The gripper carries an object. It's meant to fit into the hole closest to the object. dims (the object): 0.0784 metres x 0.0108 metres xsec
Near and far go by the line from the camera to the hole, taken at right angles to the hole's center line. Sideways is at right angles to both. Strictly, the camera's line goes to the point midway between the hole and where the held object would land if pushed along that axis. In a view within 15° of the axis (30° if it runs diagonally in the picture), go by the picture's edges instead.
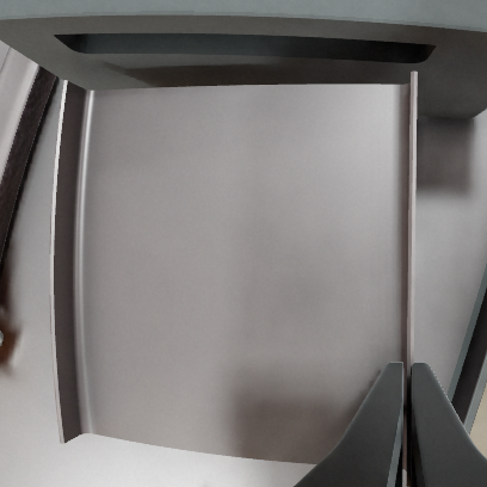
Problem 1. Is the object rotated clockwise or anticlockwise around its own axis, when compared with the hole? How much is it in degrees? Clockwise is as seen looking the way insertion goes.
10.2° anticlockwise
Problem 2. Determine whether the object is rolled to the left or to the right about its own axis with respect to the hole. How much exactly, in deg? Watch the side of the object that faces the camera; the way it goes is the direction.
10.2° left
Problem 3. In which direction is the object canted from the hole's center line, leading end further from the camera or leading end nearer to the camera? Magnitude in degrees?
1.2° further
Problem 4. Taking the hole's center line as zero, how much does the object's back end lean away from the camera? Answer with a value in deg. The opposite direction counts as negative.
-1.2
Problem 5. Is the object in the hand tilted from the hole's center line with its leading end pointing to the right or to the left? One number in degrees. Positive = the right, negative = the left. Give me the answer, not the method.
0.1
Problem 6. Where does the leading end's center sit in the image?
[228, 80]
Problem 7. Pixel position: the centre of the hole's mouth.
[239, 45]
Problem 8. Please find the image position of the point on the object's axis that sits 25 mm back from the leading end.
[220, 200]
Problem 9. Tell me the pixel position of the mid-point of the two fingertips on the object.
[407, 385]
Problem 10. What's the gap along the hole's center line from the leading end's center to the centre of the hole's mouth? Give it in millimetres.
7.6 mm
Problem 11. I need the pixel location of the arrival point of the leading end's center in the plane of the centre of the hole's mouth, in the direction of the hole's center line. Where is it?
[231, 45]
